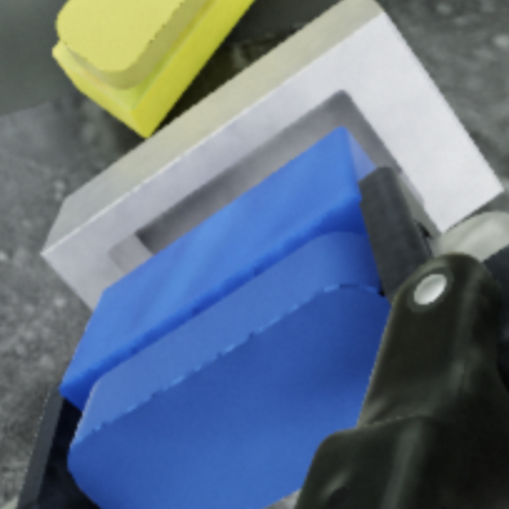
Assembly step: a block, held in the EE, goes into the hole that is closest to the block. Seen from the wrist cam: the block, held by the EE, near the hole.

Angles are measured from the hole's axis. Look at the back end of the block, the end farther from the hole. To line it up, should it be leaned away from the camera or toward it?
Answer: Away
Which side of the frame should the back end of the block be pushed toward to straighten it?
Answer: Right
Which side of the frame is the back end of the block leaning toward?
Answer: Left
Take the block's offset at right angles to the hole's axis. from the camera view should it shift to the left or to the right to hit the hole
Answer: to the right
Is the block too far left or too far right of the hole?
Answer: left
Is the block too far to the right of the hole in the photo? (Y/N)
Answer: N
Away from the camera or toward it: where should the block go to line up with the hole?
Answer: Toward it
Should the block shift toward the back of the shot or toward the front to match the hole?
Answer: Toward the front
